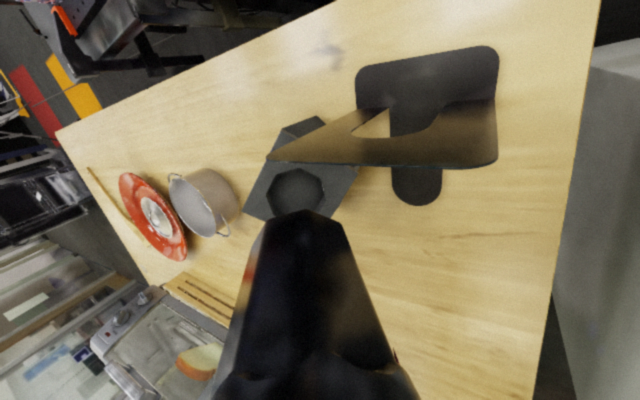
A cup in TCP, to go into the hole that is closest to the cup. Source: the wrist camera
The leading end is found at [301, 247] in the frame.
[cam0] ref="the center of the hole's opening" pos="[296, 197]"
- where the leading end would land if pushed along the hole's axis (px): [297, 188]
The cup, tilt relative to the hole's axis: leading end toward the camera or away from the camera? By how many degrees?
toward, 11°
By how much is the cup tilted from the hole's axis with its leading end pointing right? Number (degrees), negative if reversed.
0
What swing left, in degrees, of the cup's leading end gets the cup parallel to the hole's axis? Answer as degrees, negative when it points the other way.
0
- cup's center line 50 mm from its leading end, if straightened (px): [305, 316]
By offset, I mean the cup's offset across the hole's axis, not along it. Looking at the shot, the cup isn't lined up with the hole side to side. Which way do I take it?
Left
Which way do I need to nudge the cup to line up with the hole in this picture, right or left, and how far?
Left, 1 mm
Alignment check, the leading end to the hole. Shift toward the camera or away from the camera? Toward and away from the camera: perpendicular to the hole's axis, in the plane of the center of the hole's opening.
away
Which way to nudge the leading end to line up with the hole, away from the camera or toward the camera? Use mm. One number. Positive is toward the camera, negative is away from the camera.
-9
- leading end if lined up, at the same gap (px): [299, 260]
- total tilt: 11°
